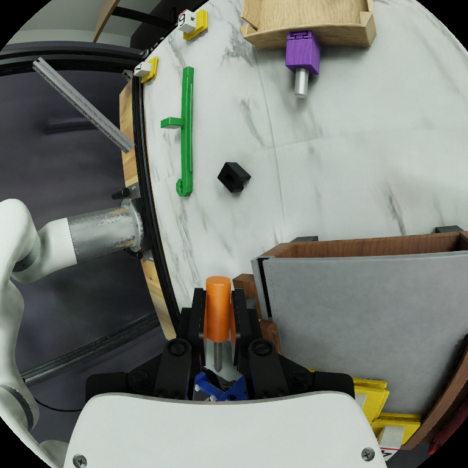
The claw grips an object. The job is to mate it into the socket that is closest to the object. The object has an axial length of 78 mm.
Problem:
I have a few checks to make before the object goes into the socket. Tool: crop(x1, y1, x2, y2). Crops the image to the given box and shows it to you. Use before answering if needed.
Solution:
crop(180, 310, 280, 410)
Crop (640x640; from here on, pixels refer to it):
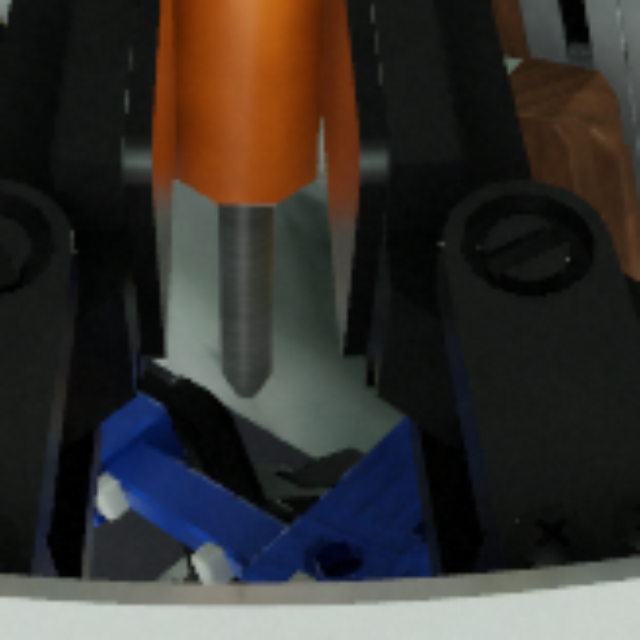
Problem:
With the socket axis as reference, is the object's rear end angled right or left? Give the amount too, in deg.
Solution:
Right, 13.2 degrees
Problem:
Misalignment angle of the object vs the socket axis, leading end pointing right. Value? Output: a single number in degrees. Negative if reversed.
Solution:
-13.2
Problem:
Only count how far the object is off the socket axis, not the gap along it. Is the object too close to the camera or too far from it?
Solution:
Too far
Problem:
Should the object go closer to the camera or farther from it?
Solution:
Closer
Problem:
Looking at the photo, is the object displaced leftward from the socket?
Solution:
Yes
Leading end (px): (246, 391)
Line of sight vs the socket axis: 38.0 degrees
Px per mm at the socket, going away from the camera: 5.4
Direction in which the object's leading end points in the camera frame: [-0.03, 0.99, 0.13]
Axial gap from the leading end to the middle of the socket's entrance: 34.7 mm
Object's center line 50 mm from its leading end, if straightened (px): (130, 62)
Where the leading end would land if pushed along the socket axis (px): (310, 550)
